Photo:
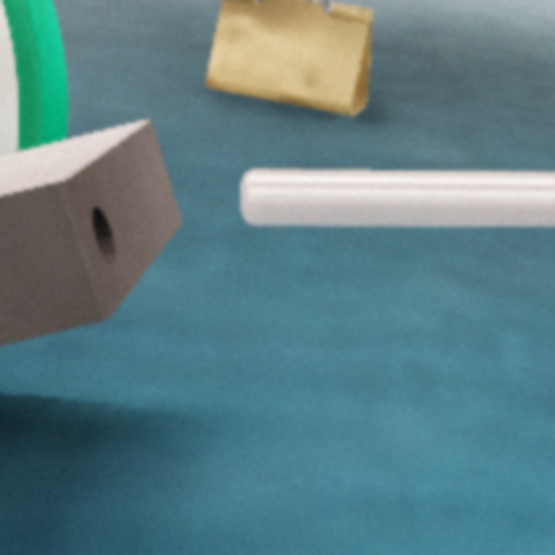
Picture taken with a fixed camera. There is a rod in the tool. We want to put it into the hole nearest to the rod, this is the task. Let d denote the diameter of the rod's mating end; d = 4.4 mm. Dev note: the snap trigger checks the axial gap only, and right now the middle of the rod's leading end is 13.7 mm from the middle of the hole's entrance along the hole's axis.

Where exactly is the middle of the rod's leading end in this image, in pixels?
(244, 197)

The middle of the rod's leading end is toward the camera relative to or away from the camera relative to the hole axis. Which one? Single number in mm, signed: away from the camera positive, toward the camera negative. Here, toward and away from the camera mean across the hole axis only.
-7.0

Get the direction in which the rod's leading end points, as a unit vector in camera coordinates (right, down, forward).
[-1.00, -0.02, 0.08]

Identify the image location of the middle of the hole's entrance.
(104, 237)

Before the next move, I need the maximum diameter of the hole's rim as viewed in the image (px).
63

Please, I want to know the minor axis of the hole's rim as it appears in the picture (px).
17

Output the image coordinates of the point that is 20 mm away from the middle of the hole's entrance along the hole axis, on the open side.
(329, 181)

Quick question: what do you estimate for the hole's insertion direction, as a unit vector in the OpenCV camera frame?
[-0.97, 0.23, 0.08]

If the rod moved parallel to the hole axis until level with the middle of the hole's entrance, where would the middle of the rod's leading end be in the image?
(80, 237)

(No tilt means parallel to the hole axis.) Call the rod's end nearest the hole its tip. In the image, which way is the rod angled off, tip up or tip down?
Tip up

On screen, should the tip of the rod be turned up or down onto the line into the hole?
down
